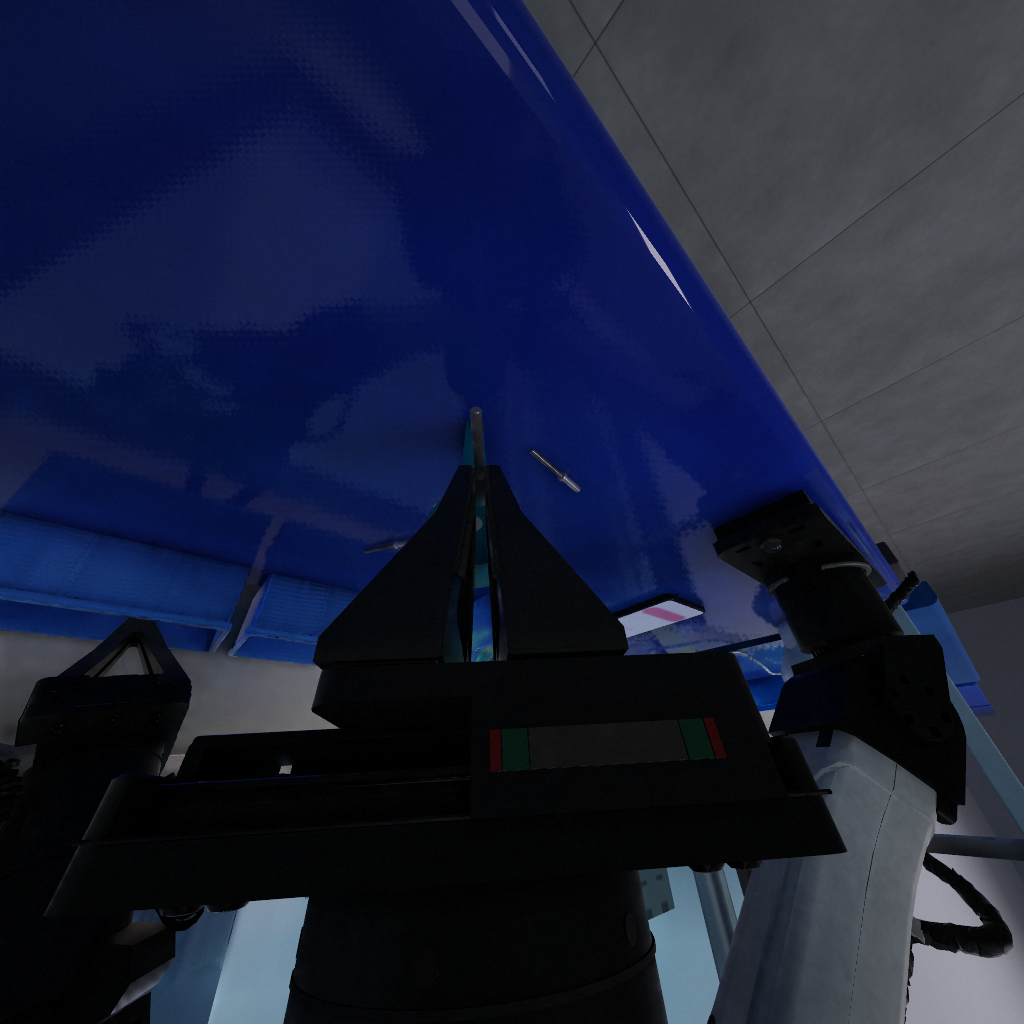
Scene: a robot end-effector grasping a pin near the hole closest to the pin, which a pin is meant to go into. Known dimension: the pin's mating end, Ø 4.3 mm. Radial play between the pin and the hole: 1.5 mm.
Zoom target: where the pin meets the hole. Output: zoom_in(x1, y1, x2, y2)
zoom_in(420, 430, 550, 560)
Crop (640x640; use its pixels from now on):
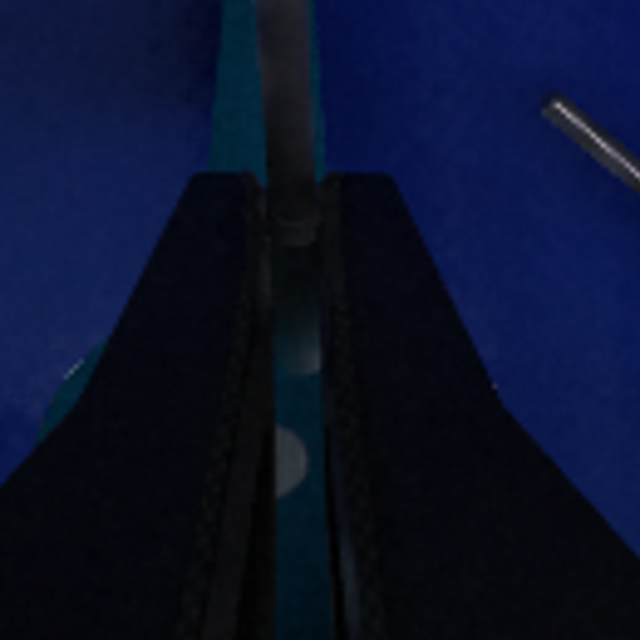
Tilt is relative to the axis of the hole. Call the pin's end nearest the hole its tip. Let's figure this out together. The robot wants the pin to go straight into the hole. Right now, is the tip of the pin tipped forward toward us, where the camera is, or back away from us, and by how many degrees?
Back away from us, 4 degrees.
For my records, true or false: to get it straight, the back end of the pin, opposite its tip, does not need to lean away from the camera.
False
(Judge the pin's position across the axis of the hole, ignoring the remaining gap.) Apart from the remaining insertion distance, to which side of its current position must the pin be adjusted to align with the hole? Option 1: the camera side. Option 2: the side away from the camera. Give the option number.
2
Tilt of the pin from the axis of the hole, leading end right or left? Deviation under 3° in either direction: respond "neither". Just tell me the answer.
neither
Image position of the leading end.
[302, 361]
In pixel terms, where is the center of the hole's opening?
[262, 461]
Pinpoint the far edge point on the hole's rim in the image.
[261, 425]
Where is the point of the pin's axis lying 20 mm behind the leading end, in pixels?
[293, 205]
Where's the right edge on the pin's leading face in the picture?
[330, 360]
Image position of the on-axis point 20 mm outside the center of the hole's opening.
[254, 316]
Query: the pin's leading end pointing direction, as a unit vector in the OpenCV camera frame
[-0.04, 0.51, 0.86]
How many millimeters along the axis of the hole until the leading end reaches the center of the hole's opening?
15.2 mm
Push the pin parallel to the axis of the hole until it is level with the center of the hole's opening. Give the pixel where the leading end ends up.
[305, 467]
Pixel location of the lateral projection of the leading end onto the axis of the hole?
[256, 354]
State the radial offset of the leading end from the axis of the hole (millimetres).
3.6
